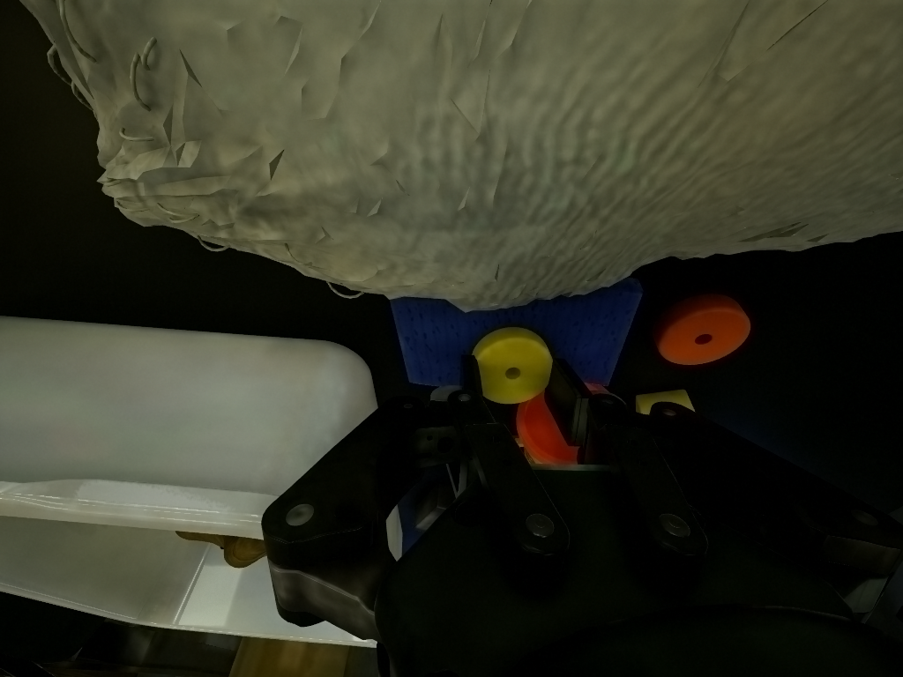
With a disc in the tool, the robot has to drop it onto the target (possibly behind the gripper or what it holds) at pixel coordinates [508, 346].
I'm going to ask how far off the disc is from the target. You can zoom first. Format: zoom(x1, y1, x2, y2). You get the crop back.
zoom(280, 90, 730, 540)
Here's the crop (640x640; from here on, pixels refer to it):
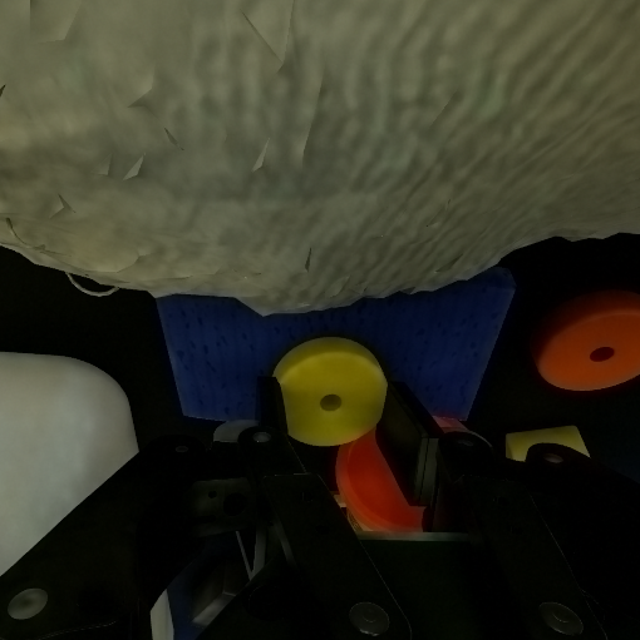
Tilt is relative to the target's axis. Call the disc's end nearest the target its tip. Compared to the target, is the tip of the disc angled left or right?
Left.
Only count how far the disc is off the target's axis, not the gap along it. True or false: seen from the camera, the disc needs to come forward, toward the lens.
True
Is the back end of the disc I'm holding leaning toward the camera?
Yes.
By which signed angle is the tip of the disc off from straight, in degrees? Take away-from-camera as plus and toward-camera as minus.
+14°
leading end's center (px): [325, 383]
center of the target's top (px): [324, 364]
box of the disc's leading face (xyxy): [269, 335, 381, 427]
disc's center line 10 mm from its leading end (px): [330, 401]
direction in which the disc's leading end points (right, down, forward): [-0.02, -0.52, 0.86]
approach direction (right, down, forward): [0.08, -0.71, 0.70]
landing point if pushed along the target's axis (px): [324, 367]
